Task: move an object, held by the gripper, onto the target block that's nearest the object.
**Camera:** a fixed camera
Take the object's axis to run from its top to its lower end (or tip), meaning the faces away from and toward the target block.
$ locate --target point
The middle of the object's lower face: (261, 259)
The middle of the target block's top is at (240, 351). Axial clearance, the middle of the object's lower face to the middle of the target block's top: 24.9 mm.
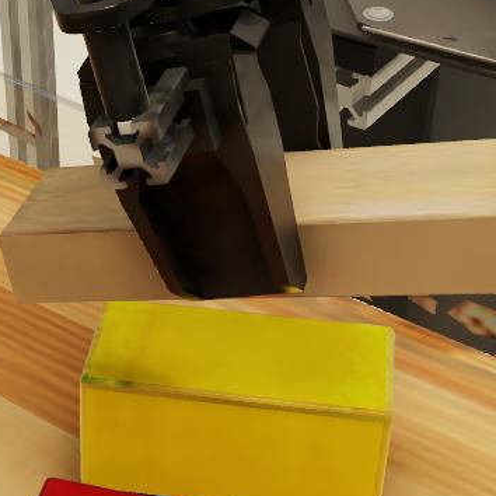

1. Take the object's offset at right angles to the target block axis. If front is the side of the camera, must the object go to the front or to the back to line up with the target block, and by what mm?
To the back, 2.6 mm.
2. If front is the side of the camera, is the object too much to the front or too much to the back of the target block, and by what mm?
Too much to the front, 2.6 mm.
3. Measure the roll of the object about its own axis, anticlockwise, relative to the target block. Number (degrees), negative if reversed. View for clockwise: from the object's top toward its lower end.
-6
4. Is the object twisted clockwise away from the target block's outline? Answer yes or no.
Yes
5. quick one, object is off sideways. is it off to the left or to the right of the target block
to the right
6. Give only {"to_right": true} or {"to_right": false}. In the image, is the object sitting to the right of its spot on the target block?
{"to_right": true}
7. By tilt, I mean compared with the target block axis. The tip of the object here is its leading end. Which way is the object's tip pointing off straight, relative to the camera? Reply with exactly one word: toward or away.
toward
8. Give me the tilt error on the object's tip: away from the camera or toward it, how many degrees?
Toward the camera, 7°
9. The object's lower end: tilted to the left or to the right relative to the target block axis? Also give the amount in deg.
12 degrees right
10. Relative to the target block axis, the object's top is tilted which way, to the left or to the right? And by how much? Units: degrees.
12 degrees left
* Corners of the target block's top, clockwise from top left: (104, 292), (396, 322), (394, 418), (77, 381)
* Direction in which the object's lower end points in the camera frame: [0.23, 0.87, 0.44]
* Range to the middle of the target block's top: 27.3 cm
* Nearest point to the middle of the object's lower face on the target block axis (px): (245, 250)
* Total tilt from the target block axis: 14 degrees
